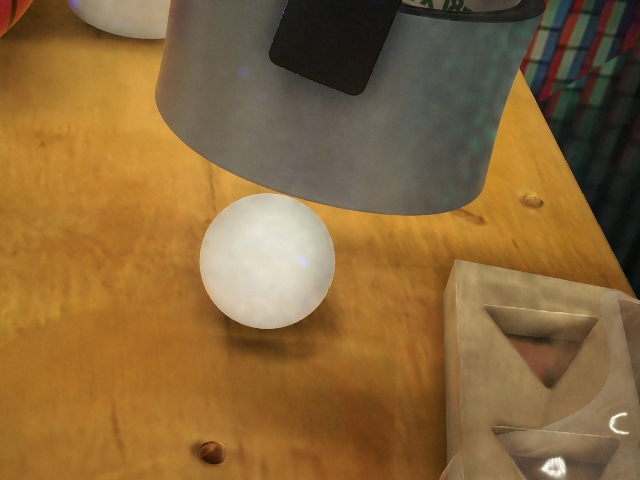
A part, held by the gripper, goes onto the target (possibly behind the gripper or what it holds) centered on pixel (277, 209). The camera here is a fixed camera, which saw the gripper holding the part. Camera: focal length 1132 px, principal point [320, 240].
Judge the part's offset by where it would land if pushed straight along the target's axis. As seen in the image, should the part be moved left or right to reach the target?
Left
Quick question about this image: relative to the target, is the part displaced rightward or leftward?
It's displaced rightward.
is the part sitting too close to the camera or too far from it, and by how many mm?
too close to the camera, 4.3 mm
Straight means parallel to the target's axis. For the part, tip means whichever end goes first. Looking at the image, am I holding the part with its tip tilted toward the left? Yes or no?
Yes
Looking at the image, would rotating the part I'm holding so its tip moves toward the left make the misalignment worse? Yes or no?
Yes
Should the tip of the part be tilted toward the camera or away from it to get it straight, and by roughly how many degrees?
Away from the camera, 12°
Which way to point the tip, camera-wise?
Away from the camera.
